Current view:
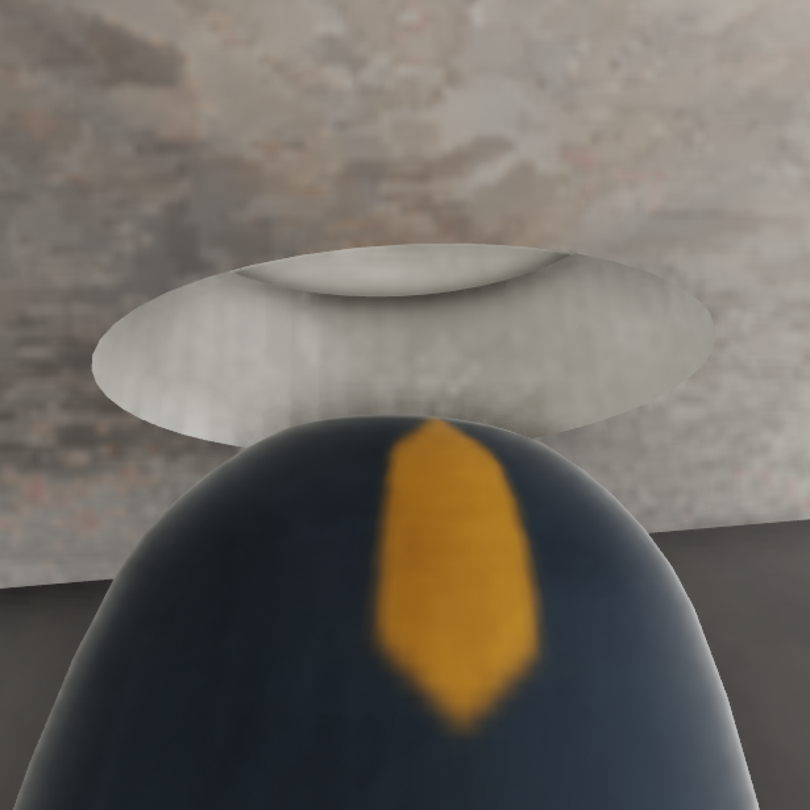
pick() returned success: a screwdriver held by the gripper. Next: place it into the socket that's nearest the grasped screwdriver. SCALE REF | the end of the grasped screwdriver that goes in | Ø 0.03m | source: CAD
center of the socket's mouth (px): (408, 382)
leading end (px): (415, 433)
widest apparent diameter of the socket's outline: 624 px
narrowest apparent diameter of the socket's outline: 208 px
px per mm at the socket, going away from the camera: 5.7
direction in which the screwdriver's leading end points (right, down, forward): [0.05, -0.90, 0.43]
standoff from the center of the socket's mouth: 2.9 mm
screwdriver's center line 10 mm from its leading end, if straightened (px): (425, 640)
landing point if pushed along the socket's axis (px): (412, 381)
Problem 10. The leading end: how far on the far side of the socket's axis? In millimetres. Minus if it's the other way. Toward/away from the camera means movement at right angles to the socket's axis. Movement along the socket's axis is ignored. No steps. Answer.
0.0
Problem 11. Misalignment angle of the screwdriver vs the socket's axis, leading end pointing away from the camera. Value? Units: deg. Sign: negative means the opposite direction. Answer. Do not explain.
-3
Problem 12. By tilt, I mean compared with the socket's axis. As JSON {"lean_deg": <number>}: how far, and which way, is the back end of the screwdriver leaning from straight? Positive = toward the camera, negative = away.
{"lean_deg": -3}
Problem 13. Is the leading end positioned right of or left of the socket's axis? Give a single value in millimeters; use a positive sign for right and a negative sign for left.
+0.2
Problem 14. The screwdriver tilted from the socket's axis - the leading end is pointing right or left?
right
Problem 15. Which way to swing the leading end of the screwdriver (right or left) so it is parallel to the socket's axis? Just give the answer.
left
